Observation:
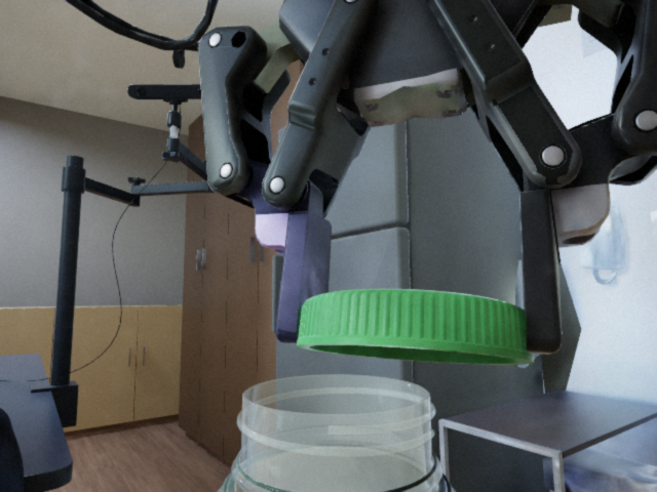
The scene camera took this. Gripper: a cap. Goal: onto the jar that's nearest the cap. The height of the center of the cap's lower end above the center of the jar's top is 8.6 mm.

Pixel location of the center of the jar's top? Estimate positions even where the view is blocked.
[336, 390]

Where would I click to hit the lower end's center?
[409, 355]

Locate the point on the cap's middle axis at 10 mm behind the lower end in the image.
[410, 317]

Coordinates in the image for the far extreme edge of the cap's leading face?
[401, 359]

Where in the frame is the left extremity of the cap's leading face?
[298, 347]

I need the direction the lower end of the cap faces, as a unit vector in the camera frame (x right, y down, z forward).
[-0.08, 0.96, -0.28]

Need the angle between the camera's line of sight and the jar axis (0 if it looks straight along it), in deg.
78

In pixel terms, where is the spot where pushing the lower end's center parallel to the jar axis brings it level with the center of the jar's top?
[410, 389]

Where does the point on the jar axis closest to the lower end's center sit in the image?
[335, 356]

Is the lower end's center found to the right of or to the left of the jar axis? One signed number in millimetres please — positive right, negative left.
19

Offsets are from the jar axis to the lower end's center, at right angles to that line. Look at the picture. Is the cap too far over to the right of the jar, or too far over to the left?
right

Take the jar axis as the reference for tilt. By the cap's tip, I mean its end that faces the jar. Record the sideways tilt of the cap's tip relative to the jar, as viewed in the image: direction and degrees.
Left, 4°

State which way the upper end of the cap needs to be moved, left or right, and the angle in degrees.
Left, 4 degrees

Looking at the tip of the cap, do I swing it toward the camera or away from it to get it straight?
Away

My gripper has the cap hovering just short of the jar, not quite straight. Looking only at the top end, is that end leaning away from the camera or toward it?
Away from the camera.

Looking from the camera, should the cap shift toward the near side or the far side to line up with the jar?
Near side

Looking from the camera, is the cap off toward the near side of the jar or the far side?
Far side
